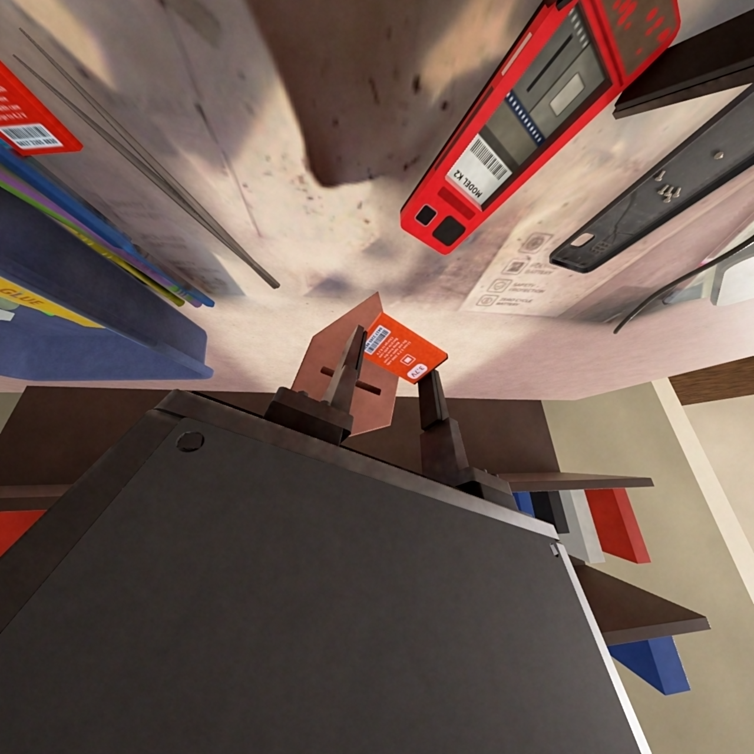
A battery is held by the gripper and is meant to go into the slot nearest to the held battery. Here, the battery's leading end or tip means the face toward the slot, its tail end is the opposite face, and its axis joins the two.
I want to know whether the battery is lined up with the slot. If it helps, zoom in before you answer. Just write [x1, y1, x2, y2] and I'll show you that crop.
[260, 270, 440, 450]
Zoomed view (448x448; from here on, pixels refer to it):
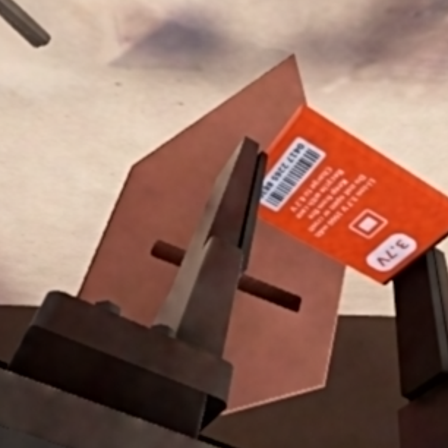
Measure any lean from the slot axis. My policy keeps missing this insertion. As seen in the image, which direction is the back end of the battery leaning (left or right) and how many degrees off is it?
Right, 7 degrees
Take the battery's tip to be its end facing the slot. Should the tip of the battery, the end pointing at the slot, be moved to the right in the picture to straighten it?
Yes
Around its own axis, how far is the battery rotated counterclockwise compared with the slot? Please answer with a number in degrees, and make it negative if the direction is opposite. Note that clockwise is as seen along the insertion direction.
-4
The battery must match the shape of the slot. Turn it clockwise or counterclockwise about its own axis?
counterclockwise
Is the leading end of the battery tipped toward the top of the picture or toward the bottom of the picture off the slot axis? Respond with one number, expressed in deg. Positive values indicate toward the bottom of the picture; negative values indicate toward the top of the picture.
15
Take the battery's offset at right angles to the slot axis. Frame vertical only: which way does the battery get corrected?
Toward the bottom
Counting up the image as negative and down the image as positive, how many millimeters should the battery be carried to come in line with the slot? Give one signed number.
+2.2 mm
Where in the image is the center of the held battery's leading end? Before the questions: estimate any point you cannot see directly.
(313, 241)
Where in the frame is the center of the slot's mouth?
(230, 277)
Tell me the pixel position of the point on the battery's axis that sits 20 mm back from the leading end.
(355, 198)
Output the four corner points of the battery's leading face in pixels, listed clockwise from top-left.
(235, 191), (385, 274), (384, 288), (231, 204)
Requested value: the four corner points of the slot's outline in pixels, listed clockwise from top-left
(155, 238), (302, 297), (298, 313), (149, 255)
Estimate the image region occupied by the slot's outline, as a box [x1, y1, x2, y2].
[149, 238, 302, 313]
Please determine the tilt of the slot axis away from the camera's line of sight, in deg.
27
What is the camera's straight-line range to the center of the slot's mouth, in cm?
18.0 cm
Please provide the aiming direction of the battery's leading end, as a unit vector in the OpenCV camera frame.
[-0.53, 0.52, 0.67]
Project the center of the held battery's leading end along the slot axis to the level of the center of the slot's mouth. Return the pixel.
(265, 276)
